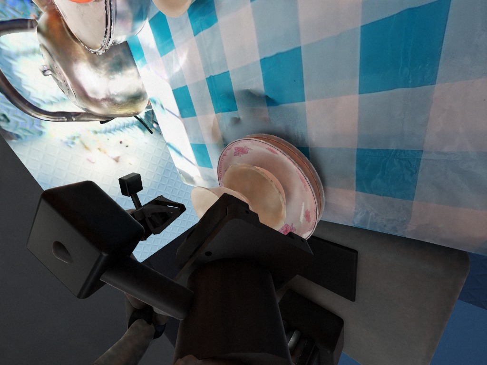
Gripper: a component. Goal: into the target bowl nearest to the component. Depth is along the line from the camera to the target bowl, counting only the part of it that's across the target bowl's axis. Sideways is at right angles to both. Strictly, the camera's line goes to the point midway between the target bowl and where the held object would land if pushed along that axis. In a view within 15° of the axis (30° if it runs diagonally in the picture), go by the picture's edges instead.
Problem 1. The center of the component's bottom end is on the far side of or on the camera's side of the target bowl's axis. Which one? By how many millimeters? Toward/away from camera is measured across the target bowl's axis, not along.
Can't tell exactly from this view: somewhere between 7.0 mm to the camera's side and 4.0 mm to the far side. I'd look again from closer, or from another side.
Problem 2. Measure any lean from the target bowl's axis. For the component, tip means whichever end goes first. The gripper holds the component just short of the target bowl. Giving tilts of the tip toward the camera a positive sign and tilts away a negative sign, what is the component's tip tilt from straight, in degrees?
+5.0°
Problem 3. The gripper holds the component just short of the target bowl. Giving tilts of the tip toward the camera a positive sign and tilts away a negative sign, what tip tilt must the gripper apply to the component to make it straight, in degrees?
-5.0°
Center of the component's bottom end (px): [241, 205]
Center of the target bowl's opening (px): [251, 199]
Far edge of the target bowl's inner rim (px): [236, 211]
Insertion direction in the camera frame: [0.64, -0.46, 0.61]
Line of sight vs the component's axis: 61.7°
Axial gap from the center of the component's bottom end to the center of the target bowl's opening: 19.2 mm
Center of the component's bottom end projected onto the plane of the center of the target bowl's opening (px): [250, 198]
